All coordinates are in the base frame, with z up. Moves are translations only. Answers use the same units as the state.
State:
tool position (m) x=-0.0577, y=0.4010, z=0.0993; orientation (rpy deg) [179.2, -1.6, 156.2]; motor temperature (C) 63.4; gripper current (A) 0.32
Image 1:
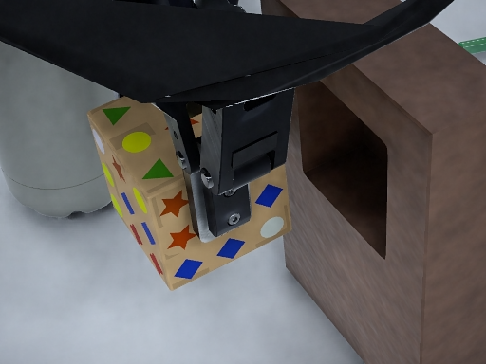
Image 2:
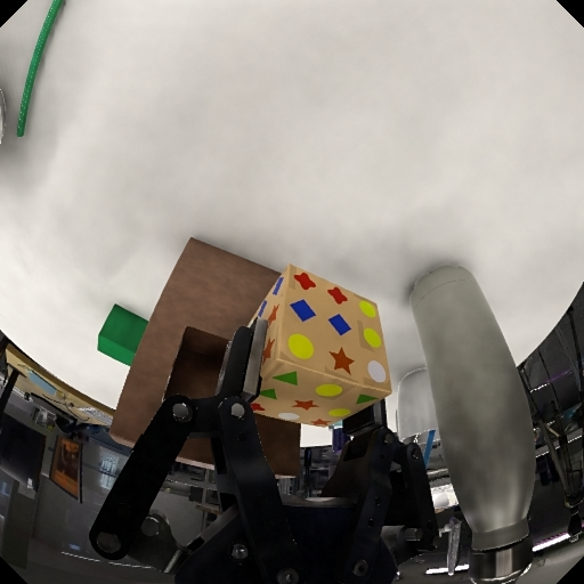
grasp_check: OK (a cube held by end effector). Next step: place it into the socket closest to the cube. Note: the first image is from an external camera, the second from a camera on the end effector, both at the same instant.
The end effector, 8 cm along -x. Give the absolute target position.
x=-0.1377, y=0.4010, z=0.0993
